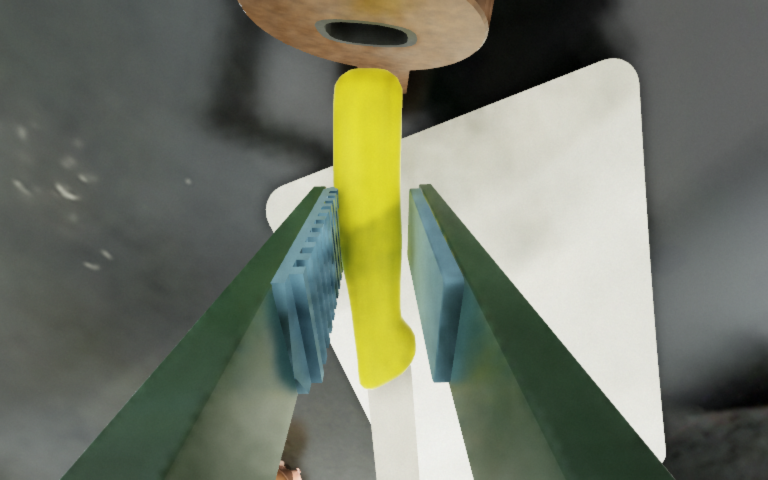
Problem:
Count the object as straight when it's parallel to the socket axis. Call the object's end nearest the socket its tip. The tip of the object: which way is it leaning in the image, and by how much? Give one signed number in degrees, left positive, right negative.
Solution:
8°
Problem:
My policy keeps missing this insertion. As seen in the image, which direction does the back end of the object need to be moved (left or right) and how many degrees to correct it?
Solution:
Left, 8 degrees
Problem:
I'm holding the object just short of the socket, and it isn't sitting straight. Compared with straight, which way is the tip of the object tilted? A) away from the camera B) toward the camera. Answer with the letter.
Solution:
A
